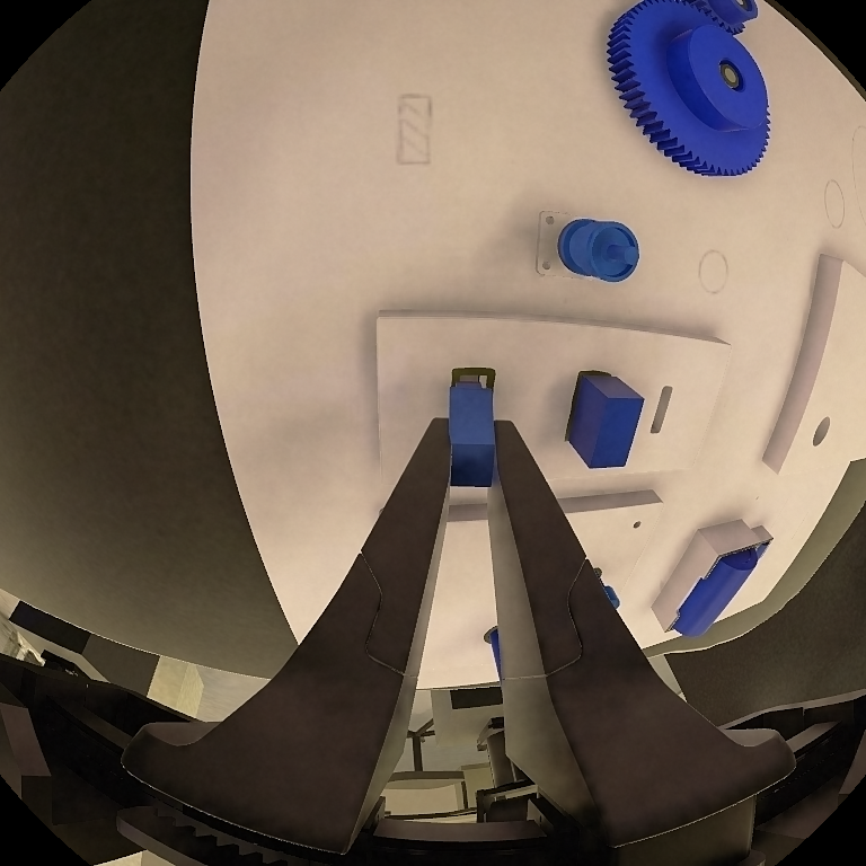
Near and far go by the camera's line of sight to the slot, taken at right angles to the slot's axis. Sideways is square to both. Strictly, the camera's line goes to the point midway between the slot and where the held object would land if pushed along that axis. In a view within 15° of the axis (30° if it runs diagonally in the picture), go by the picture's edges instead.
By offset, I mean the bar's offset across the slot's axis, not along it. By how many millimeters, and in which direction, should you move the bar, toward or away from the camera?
1 mm away from the camera

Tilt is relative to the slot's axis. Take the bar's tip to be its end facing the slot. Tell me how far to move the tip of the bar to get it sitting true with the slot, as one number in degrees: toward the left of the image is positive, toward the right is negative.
6°

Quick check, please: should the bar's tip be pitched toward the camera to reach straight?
Yes

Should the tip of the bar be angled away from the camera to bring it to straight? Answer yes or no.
no

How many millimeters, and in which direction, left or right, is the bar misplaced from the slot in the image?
1 mm, left

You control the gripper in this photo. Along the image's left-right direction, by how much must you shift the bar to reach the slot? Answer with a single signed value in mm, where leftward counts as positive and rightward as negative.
-1 mm

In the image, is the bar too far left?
Yes

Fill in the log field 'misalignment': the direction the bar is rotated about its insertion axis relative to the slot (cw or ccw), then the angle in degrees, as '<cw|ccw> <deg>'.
ccw 3

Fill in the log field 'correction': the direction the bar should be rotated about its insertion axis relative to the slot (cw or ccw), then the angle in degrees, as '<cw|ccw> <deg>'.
cw 3
